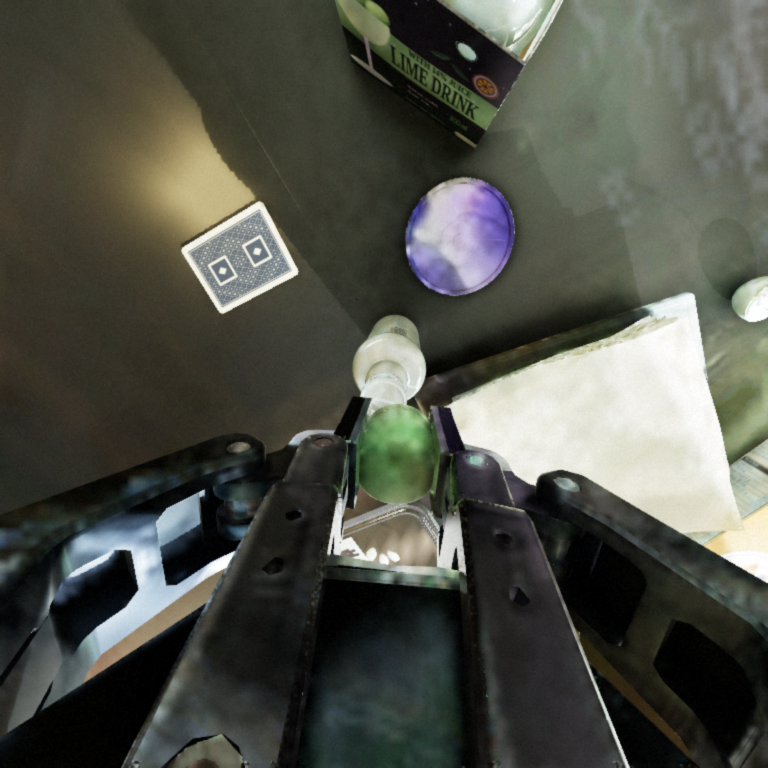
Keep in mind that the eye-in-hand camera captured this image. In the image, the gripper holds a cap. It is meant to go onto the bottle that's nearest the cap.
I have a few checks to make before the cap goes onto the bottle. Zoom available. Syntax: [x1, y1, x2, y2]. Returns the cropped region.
[340, 310, 500, 470]
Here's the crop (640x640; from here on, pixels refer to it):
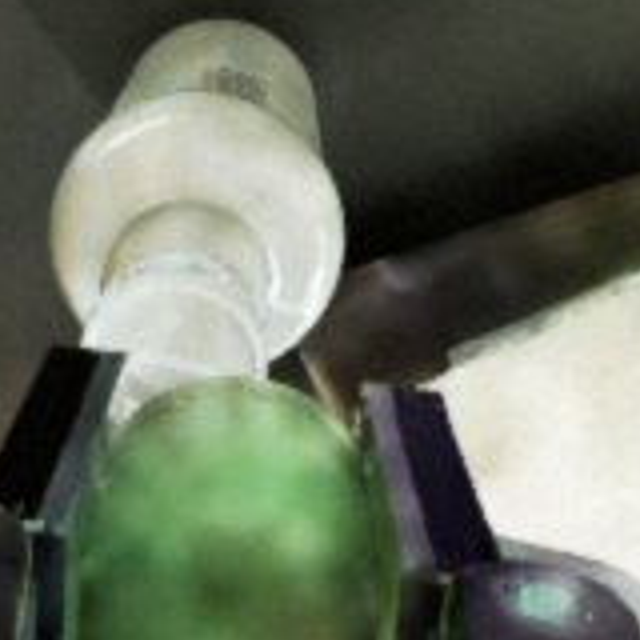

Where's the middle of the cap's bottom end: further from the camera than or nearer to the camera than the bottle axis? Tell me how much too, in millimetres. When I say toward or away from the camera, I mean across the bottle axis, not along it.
9.4 mm nearer

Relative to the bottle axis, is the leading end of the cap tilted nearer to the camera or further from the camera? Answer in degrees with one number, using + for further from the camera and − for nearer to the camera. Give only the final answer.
-4

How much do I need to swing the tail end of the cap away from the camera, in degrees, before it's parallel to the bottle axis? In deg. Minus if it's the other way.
-4
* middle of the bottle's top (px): (159, 431)
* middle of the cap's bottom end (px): (234, 491)
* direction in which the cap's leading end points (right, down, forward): [0.09, -0.44, 0.89]
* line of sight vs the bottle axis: 28 deg
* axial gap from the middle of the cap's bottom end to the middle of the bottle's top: 27.3 mm
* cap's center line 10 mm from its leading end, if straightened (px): (230, 552)
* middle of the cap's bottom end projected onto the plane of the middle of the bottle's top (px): (241, 367)
